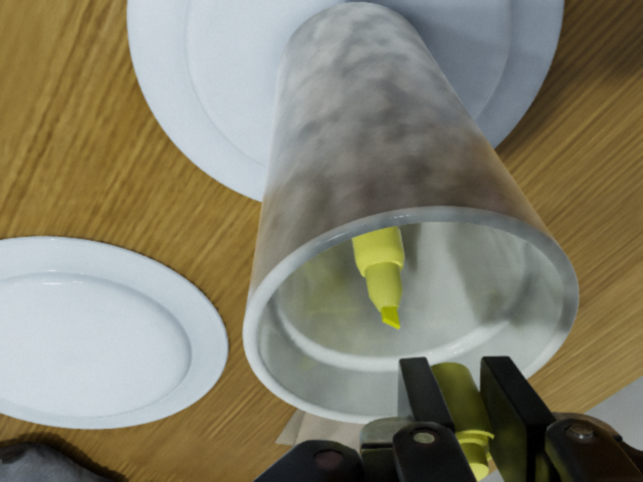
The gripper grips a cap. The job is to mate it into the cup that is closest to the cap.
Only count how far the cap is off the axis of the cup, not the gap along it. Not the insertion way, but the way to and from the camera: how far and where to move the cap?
8.3 mm closer to the camera
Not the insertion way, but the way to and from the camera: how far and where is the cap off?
8.3 mm too far from the camera
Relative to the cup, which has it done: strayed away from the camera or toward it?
away
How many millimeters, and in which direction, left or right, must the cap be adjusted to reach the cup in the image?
5.5 mm, left
